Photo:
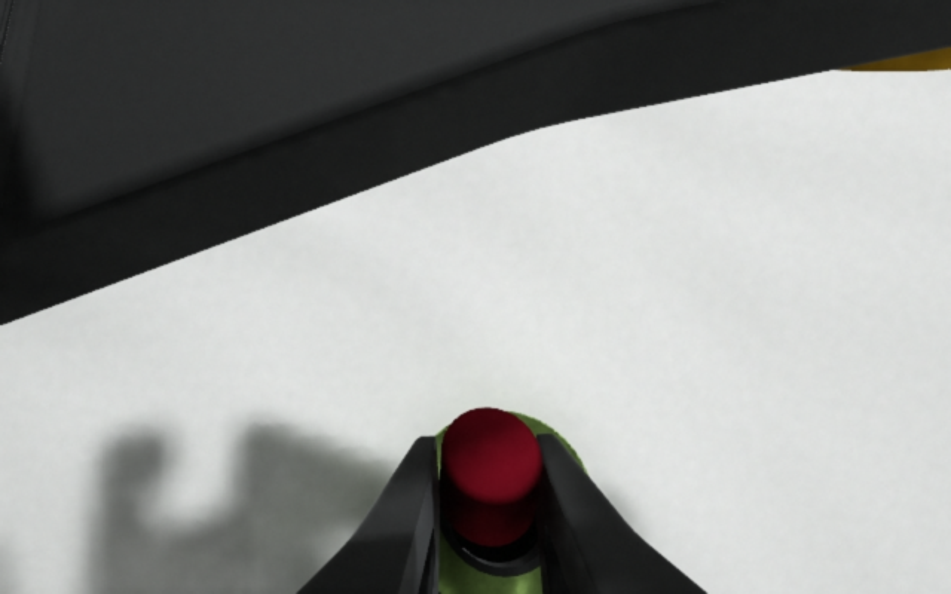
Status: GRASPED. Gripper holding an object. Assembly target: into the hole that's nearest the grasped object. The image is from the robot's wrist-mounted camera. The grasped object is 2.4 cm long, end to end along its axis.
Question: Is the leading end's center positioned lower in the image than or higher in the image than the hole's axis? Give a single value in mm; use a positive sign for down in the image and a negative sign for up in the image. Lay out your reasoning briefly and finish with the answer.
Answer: Leading end at (487, 495), hole at (499, 507)
Gap along the axis ≈ 5.4 mm
Pushed straight in, it lands at (485, 496)
Its miss has a component of 10.8 px up in the image
Scale that way ≈ 5.61 px/mm
Offset = 10.8 / 5.61 = 1.9 mm
=> -1.9
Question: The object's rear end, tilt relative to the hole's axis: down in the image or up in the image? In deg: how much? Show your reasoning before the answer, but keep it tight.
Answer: Leading end at (487, 495)
20 mm back along its center line: (500, 459)
If it were straight, that would be at (495, 490)
The difference has a component of 31.0 px up in the image
At about 6.84 px/mm, that's 31.0 / 6.84 = 4.5 mm
Its rear end leans asin(4.5 / 20) = 13° that way, so its leading end points down in the image
=> up, 13°
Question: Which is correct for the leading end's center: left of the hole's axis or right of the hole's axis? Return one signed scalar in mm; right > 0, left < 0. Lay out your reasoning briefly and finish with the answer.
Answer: Leading end at (487, 495), hole at (499, 507)
Gap along the axis ≈ 5.4 mm
Pushed straight in, it lands at (485, 496)
Its miss has a component of 14.0 px left
Scale that way ≈ 5.33 px/mm
Offset = 14.0 / 5.33 = 2.6 mm
=> -2.6
